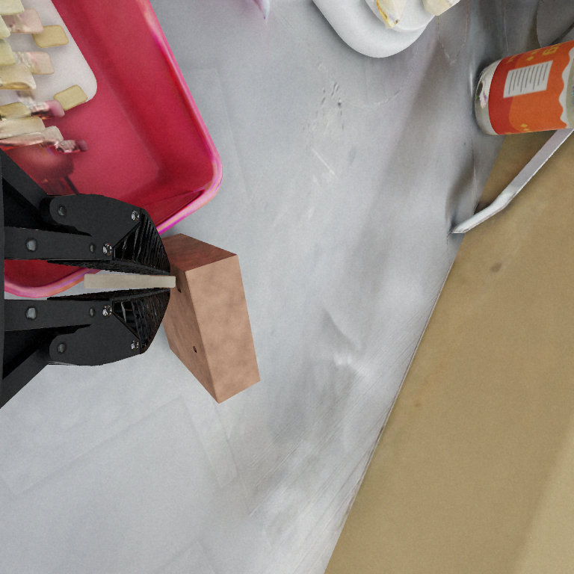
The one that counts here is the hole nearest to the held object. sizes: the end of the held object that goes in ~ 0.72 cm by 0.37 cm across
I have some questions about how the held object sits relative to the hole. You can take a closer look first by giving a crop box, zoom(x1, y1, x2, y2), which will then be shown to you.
zoom(90, 240, 190, 340)
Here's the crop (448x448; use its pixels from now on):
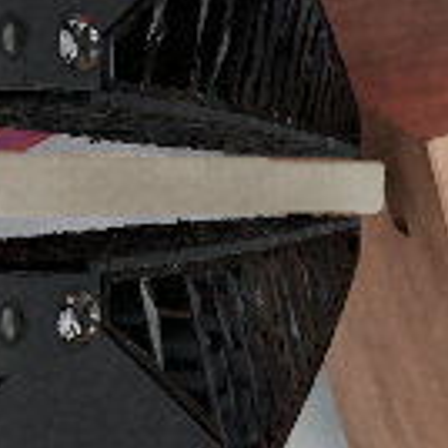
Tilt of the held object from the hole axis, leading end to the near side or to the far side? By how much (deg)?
2 degrees to the far side
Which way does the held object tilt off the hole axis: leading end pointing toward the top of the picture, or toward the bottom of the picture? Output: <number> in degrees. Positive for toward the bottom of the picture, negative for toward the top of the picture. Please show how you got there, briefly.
Leading end at (381, 187)
30 mm back along its center line: (129, 185)
If it were straight, that would be at (144, 265)
The difference has a component of 81.5 px toward the top of the picture
At about 8.36 px/mm, that's 81.5 / 8.36 = 9.7 mm
Its tail end leans asin(9.7 / 30) = 19° that way, so its leading end points toward the bottom of the picture
=> 19
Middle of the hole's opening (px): (392, 198)
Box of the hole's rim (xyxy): [376, 159, 409, 237]
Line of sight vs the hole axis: 75 degrees
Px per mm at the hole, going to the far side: 2.0
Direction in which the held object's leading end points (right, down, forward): [0.84, 0.00, 0.55]
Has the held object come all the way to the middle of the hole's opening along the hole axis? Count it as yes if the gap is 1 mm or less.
Yes
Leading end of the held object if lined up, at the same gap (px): (386, 200)
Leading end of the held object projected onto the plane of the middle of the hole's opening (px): (387, 185)
